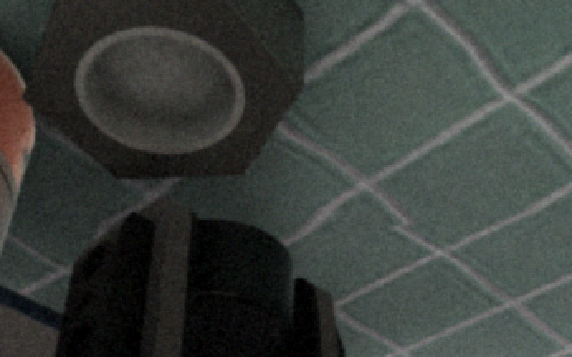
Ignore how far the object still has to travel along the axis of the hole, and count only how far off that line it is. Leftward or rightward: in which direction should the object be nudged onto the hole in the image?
Leftward
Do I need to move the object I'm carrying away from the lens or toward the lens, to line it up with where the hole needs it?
I need to move it toward the lens.
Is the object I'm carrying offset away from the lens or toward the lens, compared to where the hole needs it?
It's offset away from the lens.
